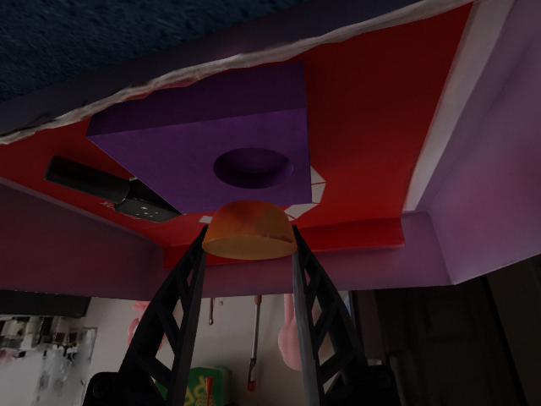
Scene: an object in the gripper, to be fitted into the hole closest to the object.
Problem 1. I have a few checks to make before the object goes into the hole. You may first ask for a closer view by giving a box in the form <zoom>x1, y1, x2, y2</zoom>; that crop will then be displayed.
<zoom>170, 120, 340, 290</zoom>
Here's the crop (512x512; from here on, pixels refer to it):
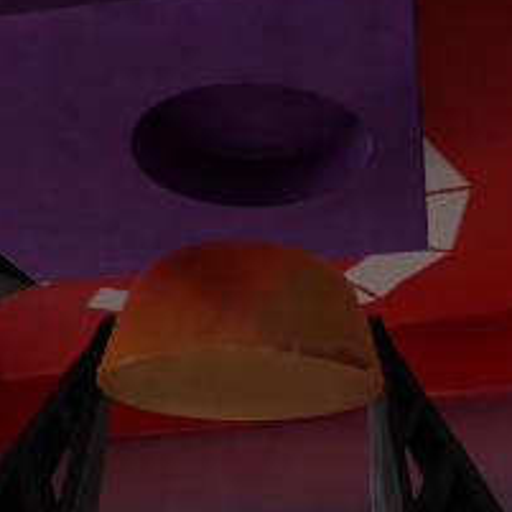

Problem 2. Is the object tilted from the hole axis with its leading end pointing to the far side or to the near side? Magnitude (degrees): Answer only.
near side, 0.3 degrees

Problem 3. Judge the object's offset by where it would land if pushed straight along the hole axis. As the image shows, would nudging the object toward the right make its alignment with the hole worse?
No

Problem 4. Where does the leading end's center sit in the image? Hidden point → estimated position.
(245, 280)

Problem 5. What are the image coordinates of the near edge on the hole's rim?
(252, 82)

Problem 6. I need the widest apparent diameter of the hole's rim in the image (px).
241 px

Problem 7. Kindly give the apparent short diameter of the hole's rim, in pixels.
124 px

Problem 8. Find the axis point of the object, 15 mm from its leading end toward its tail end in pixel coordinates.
(242, 379)

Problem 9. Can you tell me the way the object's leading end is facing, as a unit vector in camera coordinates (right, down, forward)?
[0.00, -0.92, 0.40]

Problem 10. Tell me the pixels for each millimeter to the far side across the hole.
3.2

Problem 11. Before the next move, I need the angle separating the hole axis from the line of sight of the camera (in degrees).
59.5 degrees

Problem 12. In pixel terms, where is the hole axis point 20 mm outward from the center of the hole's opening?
(250, 267)

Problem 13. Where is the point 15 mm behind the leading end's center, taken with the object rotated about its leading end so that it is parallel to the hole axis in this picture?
(244, 379)

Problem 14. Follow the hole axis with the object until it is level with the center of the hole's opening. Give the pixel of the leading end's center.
(246, 145)
